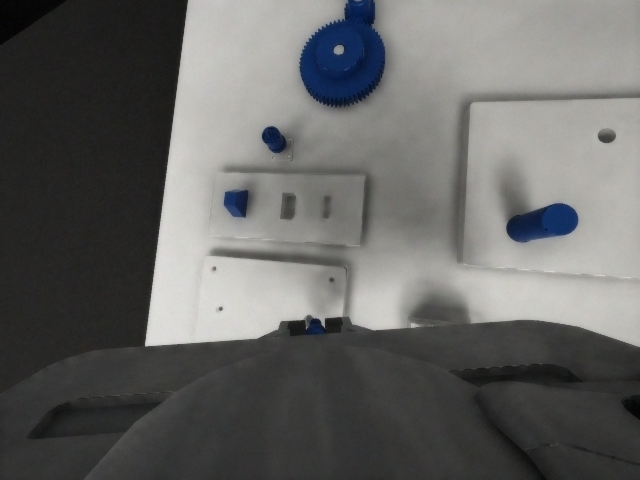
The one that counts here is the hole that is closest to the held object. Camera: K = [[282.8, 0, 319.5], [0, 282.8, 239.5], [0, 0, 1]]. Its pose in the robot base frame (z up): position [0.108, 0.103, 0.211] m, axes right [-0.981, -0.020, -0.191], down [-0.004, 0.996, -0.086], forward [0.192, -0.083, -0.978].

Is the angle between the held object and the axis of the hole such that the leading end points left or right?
Left
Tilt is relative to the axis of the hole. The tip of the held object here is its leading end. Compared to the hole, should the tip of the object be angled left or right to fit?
Right.
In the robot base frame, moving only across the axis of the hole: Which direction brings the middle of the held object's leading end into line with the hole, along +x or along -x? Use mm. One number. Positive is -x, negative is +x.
-6.7
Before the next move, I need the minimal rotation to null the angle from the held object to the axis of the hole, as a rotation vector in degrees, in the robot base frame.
[4, 13, 0]
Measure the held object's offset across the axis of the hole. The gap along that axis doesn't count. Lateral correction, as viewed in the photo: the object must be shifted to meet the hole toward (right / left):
Left
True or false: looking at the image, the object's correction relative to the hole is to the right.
False
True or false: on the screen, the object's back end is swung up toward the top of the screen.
False
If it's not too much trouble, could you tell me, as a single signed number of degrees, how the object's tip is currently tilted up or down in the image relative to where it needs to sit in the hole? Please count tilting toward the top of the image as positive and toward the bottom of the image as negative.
+4°
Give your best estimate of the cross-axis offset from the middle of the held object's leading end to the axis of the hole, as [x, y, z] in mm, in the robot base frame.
[6.7, 0.3, 0.0]
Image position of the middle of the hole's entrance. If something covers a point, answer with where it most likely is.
(308, 321)
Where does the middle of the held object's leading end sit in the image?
(315, 324)
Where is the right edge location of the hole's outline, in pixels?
(314, 321)
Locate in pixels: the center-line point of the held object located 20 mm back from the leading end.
(315, 333)
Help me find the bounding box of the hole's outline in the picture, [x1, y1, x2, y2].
[303, 315, 314, 327]
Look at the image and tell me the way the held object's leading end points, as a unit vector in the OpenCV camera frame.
[-0.03, 0.01, 1.00]
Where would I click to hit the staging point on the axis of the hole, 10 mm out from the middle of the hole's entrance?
(305, 324)
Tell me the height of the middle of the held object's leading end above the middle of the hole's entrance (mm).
9.1 mm
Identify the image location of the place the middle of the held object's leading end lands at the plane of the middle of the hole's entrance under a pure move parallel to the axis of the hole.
(318, 321)
